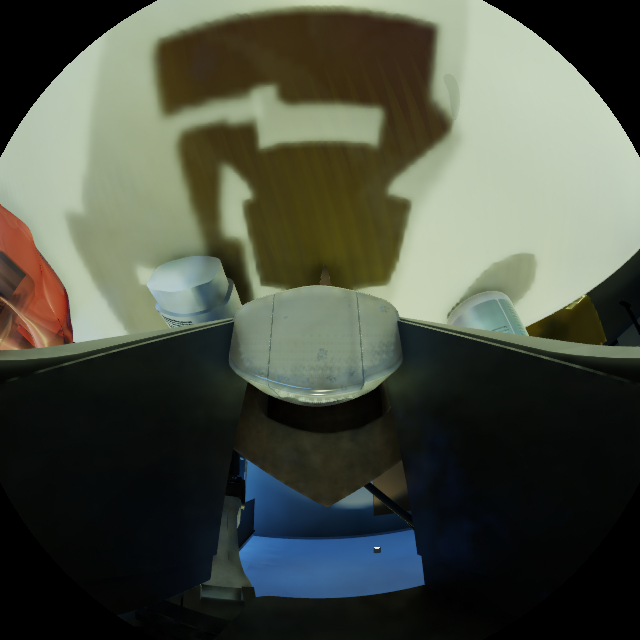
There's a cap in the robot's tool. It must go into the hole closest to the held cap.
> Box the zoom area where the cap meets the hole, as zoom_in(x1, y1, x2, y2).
zoom_in(200, 210, 470, 480)
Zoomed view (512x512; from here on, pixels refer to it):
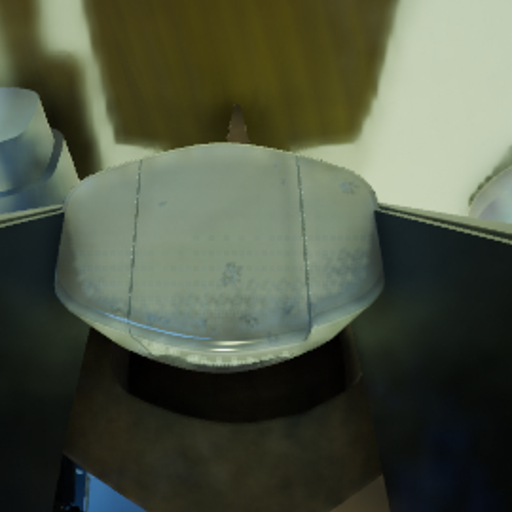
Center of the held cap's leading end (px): (221, 289)
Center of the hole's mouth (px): (238, 338)
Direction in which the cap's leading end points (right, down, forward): [0.01, 0.43, 0.90]
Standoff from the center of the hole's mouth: 4.1 mm
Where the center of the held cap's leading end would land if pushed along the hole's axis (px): (222, 299)
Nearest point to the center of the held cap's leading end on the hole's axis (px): (239, 329)
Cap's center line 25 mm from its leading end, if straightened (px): (219, 204)

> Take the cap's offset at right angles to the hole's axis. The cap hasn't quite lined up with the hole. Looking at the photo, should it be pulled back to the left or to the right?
It should be pulled back to the right.

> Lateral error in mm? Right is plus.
-3.1 mm

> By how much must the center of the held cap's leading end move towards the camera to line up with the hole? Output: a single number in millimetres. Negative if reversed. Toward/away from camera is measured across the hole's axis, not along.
8.0

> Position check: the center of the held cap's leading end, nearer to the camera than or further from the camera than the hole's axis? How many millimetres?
Further, 8.0 mm

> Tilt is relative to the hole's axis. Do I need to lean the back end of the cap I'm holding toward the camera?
No.

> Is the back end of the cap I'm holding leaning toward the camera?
Yes.
